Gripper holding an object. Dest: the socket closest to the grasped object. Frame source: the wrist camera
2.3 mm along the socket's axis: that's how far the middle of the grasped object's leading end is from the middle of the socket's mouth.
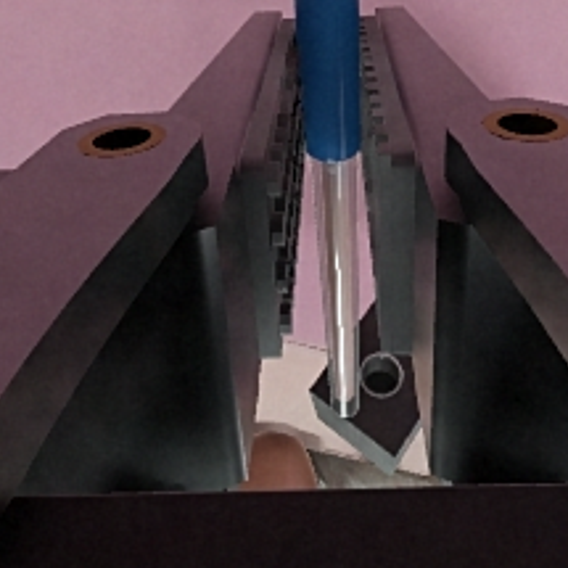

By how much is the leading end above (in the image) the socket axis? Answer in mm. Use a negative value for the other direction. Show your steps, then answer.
Leading end at [345, 406], socket at [380, 374]
Gap along the axis ≈ 2.3 mm
Pushed straight in, it lands at [345, 408]
Its miss has a component of 33.4 px toward the bottom of the picture
Scale that way ≈ 4.13 px/mm
Offset = 33.4 / 4.13 = 8.1 mm
Final answer: -8.1
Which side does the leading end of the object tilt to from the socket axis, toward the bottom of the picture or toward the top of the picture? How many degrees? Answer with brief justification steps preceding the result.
Leading end at [345, 406]
50 mm back along its center line: [339, 275]
If it were straight, that would be at [337, 348]
The difference has a component of 77.2 px toward the top of the picture
At about 5.12 px/mm, that's 77.2 / 5.12 = 15.1 mm
Its back end leans asin(15.1 / 50) = 18° that way, so its leading end points toward the bottom of the picture
Final answer: down, 18 degrees
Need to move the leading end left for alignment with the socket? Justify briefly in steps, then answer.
Leading end at [345, 406], socket at [380, 374]
Gap along the axis ≈ 2.3 mm
Pushed straight in, it lands at [345, 408]
Its miss has a component of 36.3 px left
Scale that way ≈ 3.96 px/mm
Offset = 36.3 / 3.96 = 9.2 mm
Final answer: no
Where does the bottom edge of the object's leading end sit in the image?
[345, 419]
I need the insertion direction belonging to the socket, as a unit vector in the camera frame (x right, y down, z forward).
[0.05, 0.55, 0.84]
